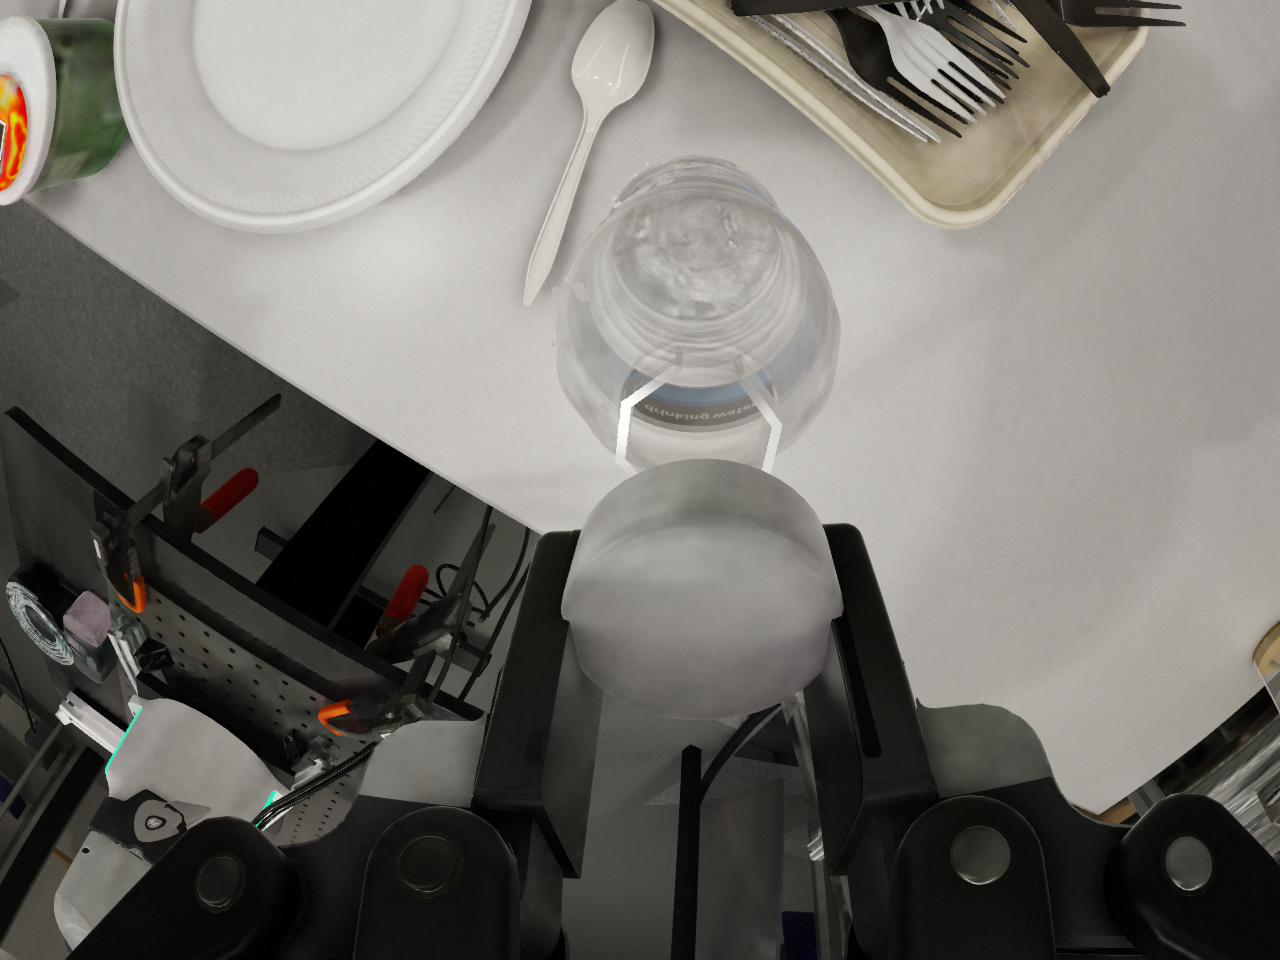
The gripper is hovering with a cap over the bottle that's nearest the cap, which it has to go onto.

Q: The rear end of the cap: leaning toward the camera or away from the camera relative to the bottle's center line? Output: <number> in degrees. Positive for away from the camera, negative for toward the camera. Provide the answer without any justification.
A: 0
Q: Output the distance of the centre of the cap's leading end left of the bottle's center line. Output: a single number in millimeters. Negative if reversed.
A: 0
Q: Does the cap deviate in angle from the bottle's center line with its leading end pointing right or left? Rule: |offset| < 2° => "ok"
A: ok
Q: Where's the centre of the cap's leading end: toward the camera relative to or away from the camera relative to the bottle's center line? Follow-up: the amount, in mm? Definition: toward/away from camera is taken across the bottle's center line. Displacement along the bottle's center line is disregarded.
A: away, 5 mm
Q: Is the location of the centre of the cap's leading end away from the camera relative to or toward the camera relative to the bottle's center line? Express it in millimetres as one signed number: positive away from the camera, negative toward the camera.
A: 5
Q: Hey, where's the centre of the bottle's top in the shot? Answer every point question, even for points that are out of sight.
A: (698, 443)
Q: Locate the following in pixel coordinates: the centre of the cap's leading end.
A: (702, 565)
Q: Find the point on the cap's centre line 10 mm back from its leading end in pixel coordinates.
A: (702, 624)
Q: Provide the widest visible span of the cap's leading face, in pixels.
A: 250 px
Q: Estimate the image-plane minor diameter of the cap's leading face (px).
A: 198 px
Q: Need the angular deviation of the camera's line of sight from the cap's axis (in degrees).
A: 38°
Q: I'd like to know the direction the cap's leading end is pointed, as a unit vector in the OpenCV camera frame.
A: [0.08, -0.51, 0.86]
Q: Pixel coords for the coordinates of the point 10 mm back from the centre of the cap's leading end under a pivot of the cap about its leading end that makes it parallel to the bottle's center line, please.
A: (702, 624)
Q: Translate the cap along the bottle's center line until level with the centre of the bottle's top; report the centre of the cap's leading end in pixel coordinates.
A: (702, 475)
